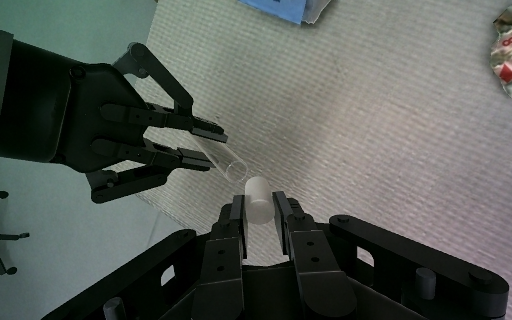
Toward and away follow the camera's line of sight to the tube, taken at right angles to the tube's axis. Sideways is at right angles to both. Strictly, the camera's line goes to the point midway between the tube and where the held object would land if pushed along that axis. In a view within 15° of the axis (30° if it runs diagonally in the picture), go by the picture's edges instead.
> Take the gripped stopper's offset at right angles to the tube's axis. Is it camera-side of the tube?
Yes.
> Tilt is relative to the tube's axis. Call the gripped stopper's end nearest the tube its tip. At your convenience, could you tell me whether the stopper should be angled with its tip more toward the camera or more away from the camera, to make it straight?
Toward
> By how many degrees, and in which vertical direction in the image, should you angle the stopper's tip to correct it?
21° down
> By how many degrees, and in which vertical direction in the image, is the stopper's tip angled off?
21° up
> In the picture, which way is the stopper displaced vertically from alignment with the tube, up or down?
Up
